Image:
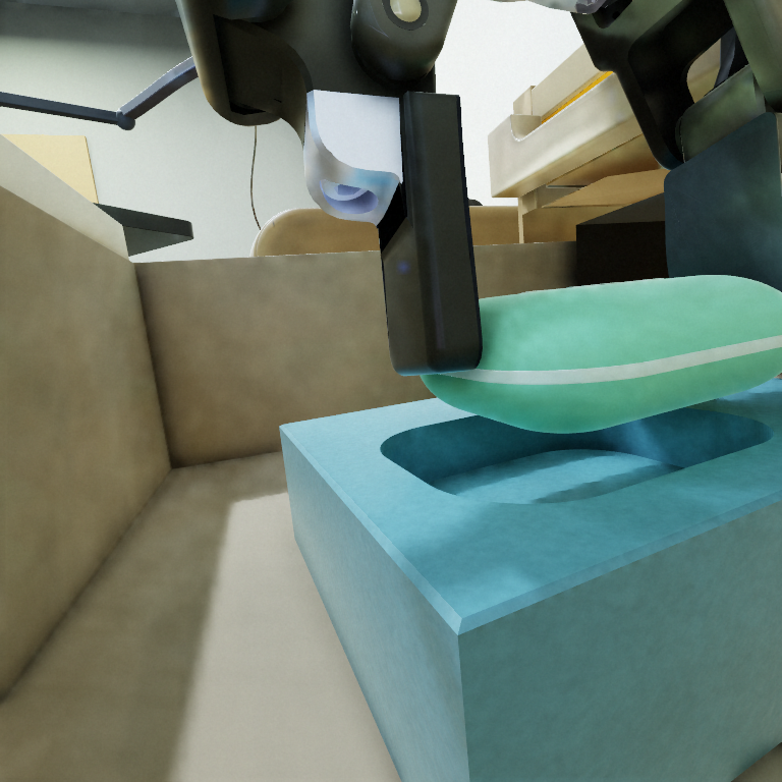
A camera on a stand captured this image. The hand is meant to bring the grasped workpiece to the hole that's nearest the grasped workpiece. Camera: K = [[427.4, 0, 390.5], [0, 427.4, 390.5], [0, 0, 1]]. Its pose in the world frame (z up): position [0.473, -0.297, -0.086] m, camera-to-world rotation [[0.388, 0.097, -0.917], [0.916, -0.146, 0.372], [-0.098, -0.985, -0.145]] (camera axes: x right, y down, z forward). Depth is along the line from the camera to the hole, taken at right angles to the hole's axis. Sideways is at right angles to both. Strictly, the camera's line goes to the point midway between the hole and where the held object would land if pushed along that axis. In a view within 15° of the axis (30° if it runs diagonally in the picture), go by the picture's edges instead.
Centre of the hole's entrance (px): [557, 432]
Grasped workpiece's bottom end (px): [592, 403]
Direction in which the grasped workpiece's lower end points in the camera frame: [0.10, 0.98, 0.18]
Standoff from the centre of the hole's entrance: 4.4 mm
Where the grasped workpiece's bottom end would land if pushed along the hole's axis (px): [593, 426]

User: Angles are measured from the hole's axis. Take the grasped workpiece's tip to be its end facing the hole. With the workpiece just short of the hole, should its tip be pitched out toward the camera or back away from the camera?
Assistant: Out toward the camera

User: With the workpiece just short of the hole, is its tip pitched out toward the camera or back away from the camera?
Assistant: Back away from the camera

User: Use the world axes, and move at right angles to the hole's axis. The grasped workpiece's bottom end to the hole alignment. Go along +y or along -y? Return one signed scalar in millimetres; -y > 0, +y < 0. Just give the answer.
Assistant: 7.8

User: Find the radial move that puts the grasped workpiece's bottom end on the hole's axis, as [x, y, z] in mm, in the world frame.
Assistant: [-0.9, -7.8, 0.0]

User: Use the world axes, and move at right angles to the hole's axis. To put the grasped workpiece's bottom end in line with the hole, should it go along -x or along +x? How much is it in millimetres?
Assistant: -x, 0.9 mm

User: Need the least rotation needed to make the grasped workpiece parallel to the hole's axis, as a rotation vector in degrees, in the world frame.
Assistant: [-1, -2, 0]

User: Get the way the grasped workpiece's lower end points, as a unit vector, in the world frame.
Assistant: [-0.03, 0.02, -1.00]

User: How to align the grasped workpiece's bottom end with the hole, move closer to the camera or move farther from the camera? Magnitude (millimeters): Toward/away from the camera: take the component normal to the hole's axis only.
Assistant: Closer, 5.0 mm
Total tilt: 2°
